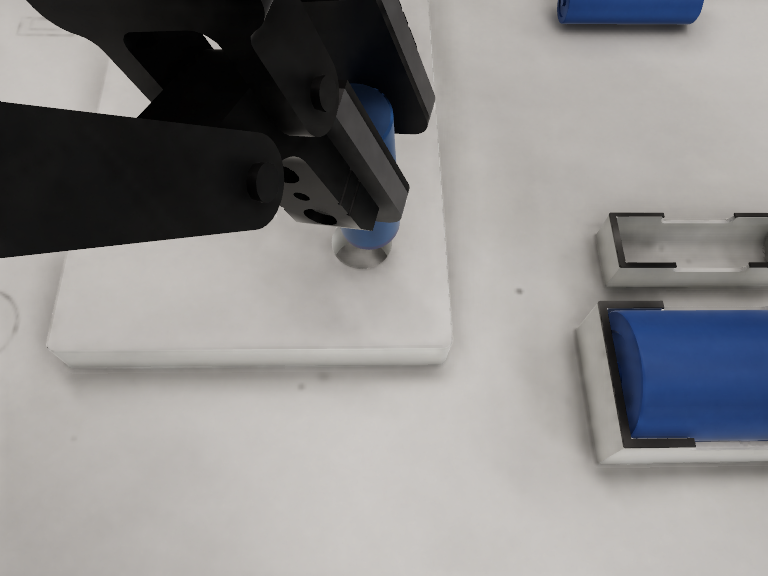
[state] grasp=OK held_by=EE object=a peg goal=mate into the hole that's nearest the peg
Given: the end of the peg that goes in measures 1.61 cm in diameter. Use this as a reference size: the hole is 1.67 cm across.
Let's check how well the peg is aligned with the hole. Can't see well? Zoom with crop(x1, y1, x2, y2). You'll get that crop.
crop(290, 150, 440, 300)
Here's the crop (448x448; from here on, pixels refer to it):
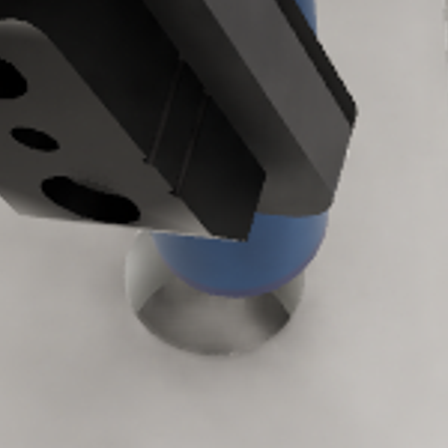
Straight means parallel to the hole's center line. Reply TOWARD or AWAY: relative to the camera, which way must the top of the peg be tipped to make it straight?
AWAY
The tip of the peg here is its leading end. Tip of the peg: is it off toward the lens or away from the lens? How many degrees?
Away from the lens, 7°
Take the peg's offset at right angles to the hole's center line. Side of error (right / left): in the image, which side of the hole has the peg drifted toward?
Right
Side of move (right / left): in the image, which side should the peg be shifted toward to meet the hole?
Left
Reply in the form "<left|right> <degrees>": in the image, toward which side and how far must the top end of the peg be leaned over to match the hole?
right 6
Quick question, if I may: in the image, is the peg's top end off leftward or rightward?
It is off 6° leftward.
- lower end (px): [239, 216]
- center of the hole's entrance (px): [214, 275]
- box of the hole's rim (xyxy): [125, 200, 302, 353]
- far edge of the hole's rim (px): [216, 199]
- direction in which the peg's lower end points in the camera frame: [0.06, 0.32, 0.95]
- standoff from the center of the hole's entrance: 12 mm
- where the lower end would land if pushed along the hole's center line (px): [236, 284]
